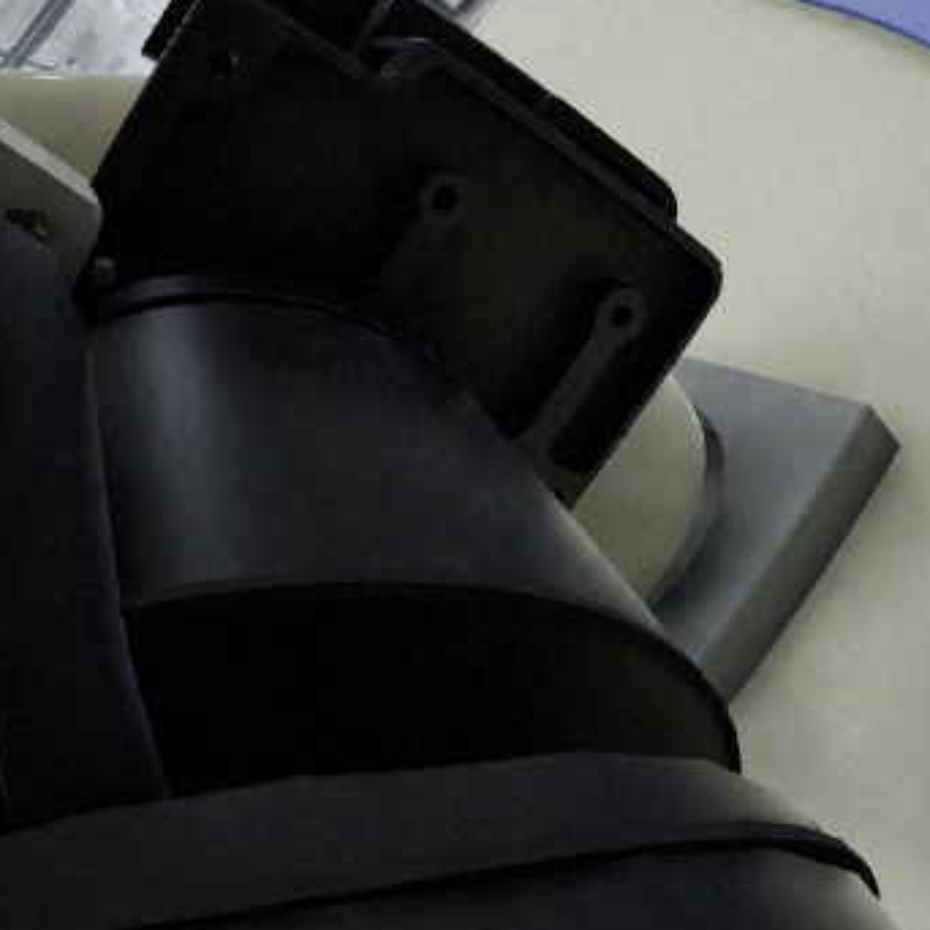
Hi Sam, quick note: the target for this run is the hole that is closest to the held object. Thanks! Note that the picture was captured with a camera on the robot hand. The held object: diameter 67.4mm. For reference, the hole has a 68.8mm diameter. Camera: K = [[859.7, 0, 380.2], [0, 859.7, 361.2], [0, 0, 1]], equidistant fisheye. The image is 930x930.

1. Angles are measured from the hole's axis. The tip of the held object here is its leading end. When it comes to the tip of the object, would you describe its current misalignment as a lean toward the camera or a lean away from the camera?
Toward

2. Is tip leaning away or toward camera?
toward

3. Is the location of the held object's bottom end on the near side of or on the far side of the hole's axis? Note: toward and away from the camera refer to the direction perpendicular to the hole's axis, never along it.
Near side

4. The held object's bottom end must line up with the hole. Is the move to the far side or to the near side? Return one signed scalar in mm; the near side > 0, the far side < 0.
-13.3

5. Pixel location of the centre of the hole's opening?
(609, 515)

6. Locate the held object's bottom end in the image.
(613, 511)

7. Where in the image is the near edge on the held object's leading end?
(674, 561)

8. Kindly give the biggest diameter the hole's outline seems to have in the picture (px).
279 px

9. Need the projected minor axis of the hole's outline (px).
167 px

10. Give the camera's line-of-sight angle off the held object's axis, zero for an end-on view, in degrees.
59°

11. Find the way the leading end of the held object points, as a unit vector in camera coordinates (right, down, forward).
[0.86, 0.46, 0.23]

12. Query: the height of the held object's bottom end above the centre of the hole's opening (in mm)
9.9 mm

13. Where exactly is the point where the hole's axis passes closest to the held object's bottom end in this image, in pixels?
(583, 495)

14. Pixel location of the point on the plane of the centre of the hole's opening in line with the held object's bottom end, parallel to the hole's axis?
(639, 531)
